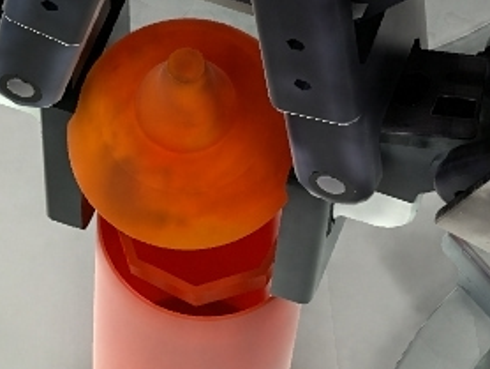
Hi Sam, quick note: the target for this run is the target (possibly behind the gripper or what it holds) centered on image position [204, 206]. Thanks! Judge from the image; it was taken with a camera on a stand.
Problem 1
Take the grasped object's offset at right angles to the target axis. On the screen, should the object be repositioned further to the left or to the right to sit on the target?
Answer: It should be repositioned further to the right.
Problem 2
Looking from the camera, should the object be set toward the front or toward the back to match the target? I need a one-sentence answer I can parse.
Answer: It should be set toward the back.
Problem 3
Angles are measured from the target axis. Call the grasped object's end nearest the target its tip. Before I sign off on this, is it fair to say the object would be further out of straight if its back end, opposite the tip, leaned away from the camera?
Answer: No
